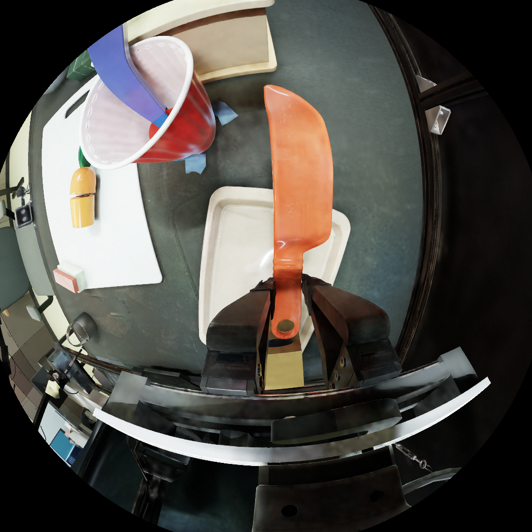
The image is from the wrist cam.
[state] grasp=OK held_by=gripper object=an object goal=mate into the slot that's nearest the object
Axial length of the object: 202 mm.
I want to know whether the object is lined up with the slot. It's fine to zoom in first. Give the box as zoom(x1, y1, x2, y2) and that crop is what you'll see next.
zoom(210, 240, 330, 360)
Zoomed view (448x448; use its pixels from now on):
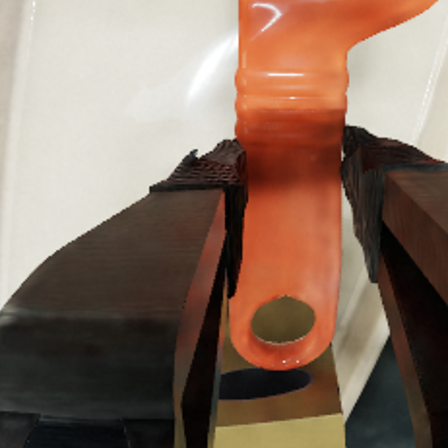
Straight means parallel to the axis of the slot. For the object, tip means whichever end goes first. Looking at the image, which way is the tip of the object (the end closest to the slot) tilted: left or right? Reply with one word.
left
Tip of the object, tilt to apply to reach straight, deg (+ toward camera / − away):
4°
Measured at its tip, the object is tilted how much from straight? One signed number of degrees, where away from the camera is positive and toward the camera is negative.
+4°
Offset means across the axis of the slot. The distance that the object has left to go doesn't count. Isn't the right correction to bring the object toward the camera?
Yes
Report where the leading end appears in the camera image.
(278, 363)
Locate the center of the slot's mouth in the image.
(252, 383)
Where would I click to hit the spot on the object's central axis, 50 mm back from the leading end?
(293, 195)
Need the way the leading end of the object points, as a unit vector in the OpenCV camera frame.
[-0.01, 0.91, 0.42]
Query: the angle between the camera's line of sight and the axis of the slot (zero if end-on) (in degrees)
46°
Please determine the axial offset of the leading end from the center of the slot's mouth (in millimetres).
0.8 mm
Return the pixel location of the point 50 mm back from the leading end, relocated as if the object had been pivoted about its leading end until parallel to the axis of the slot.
(252, 192)
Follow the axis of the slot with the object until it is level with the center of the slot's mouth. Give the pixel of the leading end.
(278, 365)
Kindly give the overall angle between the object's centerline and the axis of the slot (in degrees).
10°
